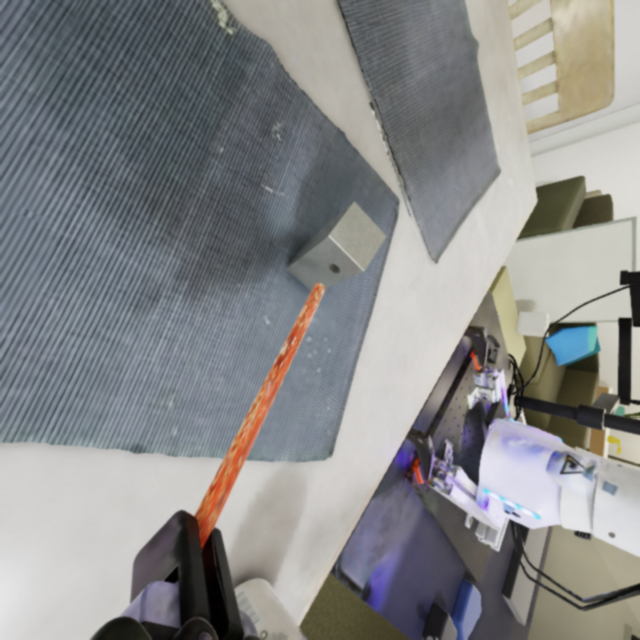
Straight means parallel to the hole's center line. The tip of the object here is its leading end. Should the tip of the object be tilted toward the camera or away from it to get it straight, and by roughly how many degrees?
Toward the camera, 23°
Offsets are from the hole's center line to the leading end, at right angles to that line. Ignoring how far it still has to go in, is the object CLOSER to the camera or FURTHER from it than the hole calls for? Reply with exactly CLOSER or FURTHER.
CLOSER
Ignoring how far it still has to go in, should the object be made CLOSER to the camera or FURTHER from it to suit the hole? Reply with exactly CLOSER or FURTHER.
FURTHER
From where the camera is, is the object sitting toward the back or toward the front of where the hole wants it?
front
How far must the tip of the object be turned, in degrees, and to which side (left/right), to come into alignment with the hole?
6 degrees, right
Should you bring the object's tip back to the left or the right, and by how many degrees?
The right, 6°
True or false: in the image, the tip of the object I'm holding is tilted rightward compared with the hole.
False
